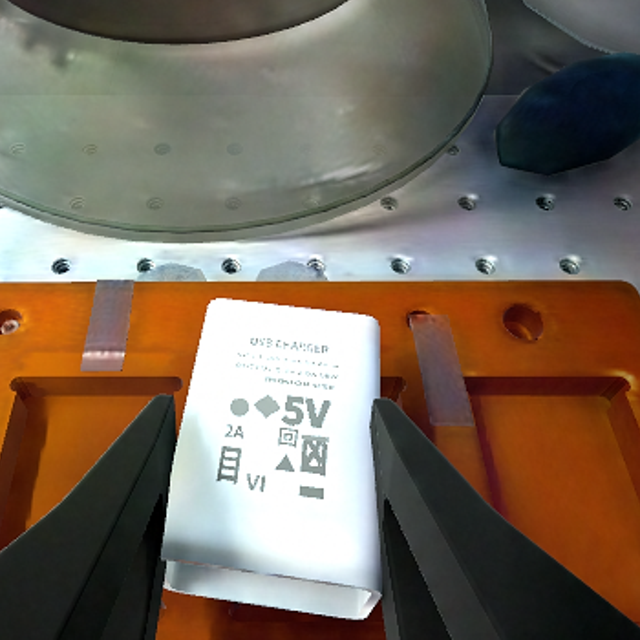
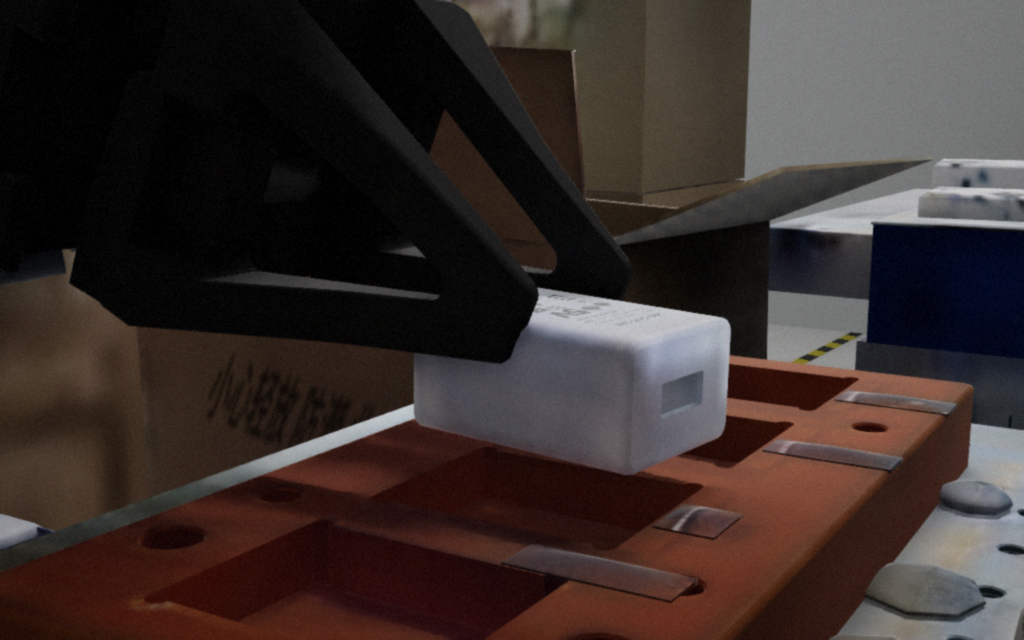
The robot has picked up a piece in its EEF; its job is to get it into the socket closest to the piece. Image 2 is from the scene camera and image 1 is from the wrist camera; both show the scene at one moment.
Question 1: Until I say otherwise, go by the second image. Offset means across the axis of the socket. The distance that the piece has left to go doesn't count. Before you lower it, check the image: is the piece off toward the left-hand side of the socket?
No

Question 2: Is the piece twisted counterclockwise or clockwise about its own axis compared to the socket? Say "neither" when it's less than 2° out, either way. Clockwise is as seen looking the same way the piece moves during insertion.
Clockwise

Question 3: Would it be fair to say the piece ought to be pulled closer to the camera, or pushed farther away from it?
pulled

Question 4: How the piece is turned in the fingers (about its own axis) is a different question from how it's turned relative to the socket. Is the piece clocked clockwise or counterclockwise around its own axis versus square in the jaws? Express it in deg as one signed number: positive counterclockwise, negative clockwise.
-6.3
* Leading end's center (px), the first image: [277, 468]
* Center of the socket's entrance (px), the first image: [327, 484]
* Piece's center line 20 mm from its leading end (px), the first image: [280, 426]
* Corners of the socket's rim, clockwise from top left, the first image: [234, 375], [404, 375], [445, 623], [229, 623]
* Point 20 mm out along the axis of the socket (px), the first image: [337, 448]
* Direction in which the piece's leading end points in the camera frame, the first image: [-0.01, 0.66, 0.75]
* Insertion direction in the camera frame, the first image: [0.00, 0.66, 0.75]
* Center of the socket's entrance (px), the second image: [539, 491]
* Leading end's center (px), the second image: [570, 433]
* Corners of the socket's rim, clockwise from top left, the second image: [364, 498], [484, 445], [708, 485], [611, 552]
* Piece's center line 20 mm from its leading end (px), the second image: [572, 324]
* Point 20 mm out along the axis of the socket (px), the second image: [540, 380]
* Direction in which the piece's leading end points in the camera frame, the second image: [-0.01, 0.98, 0.19]
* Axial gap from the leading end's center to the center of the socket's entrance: 8.3 mm
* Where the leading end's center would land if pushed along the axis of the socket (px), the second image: [569, 477]
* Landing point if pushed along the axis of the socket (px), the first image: [275, 482]

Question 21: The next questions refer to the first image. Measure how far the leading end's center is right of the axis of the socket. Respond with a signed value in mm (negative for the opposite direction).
-10.2

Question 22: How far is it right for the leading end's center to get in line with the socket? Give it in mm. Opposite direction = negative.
10.2
